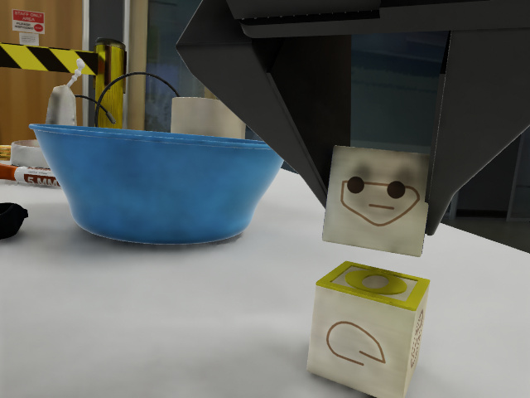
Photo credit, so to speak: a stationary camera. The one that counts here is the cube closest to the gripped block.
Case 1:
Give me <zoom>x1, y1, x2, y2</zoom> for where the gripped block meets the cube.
<zoom>260, 100, 480, 320</zoom>
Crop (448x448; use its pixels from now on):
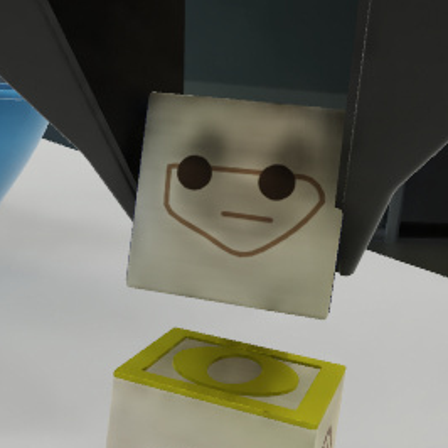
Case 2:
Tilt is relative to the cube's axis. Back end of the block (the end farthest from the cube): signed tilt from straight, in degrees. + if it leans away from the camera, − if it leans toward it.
4°
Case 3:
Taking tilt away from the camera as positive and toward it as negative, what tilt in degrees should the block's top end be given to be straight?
-4°
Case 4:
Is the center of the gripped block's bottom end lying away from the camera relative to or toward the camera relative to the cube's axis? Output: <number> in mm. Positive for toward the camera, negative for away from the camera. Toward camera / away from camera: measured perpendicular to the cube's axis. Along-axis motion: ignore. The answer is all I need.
-6.3
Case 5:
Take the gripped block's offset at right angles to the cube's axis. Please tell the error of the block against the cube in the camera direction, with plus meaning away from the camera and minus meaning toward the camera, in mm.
+6.3 mm
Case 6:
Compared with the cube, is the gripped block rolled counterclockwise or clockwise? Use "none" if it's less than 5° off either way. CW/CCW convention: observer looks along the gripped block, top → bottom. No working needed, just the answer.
counterclockwise
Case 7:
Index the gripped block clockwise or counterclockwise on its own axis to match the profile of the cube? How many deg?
clockwise, 10°
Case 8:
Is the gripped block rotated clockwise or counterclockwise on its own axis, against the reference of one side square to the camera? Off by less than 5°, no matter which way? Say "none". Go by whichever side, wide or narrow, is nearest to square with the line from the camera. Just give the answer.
none
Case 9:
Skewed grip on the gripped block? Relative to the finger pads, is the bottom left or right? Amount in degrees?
0°
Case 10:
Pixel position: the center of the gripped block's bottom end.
(230, 288)
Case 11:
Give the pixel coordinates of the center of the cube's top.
(234, 367)
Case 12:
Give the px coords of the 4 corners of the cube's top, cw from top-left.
(111, 370), (173, 325), (348, 365), (318, 425)
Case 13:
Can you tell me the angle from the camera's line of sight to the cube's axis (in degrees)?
72°
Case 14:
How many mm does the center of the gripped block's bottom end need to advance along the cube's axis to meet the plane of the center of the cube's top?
10.9 mm
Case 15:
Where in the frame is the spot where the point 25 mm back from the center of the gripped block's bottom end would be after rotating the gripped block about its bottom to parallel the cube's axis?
(249, 133)
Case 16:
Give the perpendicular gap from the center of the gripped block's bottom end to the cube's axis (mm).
6.7 mm
